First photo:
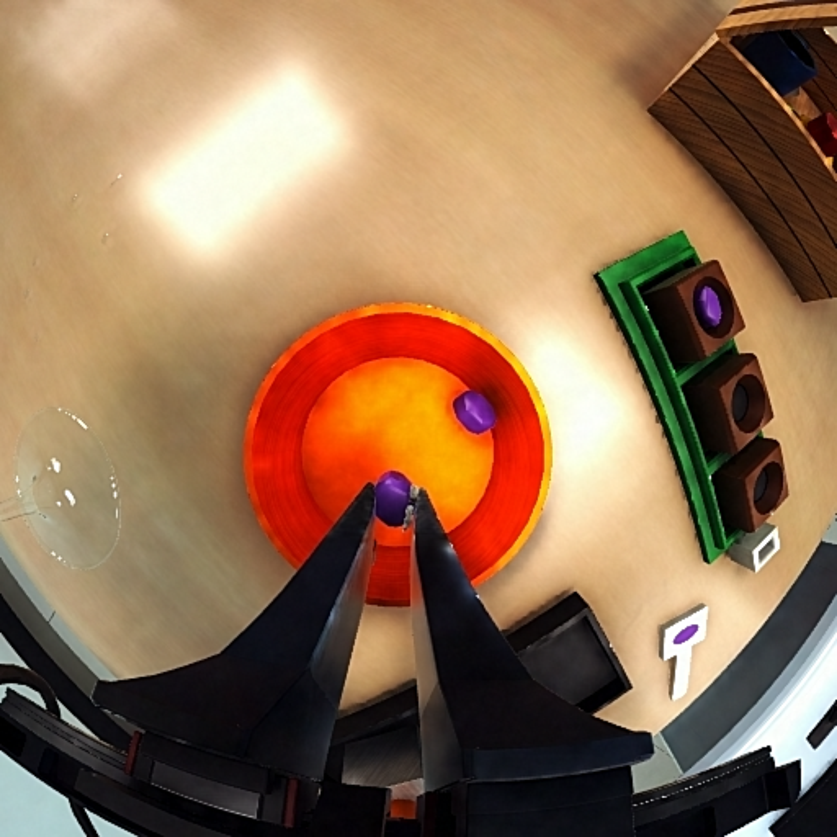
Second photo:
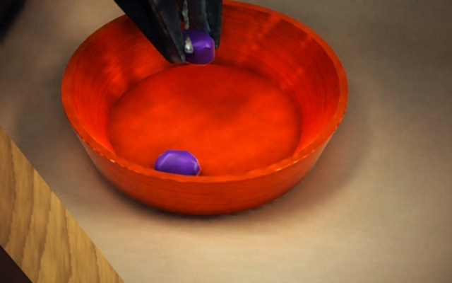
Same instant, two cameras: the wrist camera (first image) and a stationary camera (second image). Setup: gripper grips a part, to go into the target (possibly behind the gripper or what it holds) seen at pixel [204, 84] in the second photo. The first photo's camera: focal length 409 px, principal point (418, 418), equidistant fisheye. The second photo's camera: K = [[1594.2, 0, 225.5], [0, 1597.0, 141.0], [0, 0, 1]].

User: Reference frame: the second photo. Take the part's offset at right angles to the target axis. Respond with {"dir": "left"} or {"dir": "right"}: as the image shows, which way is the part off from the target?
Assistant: {"dir": "left"}
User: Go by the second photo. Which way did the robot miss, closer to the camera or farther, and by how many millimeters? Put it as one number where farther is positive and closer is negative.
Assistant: +6 mm
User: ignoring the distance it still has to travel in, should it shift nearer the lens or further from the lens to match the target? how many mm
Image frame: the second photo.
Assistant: nearer the lens, 6 mm
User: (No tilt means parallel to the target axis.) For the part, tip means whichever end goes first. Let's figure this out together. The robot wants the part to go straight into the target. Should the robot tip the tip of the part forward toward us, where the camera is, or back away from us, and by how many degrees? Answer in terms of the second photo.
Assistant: Back away from us, 9 degrees.
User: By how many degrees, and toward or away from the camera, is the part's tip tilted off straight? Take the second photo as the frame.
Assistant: 9 degrees, toward the camera.
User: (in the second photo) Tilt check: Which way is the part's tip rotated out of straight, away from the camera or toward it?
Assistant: The tip is rotated 9° toward the camera.
